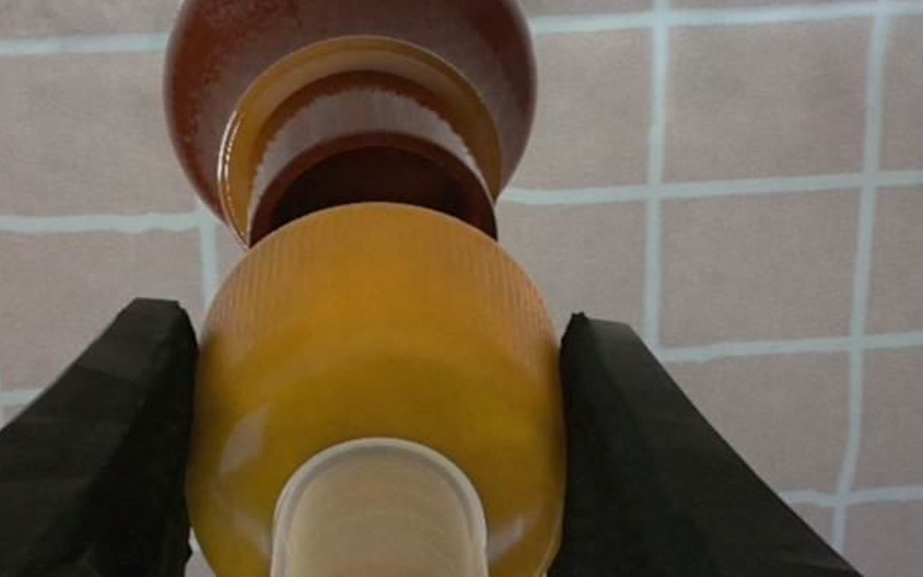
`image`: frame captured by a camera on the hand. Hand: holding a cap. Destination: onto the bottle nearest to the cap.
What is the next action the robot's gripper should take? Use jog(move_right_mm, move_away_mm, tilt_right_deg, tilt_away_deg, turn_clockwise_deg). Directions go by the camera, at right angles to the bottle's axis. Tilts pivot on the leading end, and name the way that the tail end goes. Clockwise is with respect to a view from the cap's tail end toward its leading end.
jog(1.0, -5.2, 5, 0, 0)
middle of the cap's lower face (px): (378, 365)
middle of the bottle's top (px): (374, 248)
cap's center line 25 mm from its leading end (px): (372, 554)
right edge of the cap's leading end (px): (557, 347)
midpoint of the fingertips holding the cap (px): (377, 400)
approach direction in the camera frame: [-0.09, -0.26, 0.96]
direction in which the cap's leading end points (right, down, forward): [0.00, -0.27, 0.96]
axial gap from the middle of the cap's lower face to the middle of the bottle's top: 12.6 mm
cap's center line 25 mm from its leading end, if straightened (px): (401, 550)
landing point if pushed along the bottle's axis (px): (370, 297)
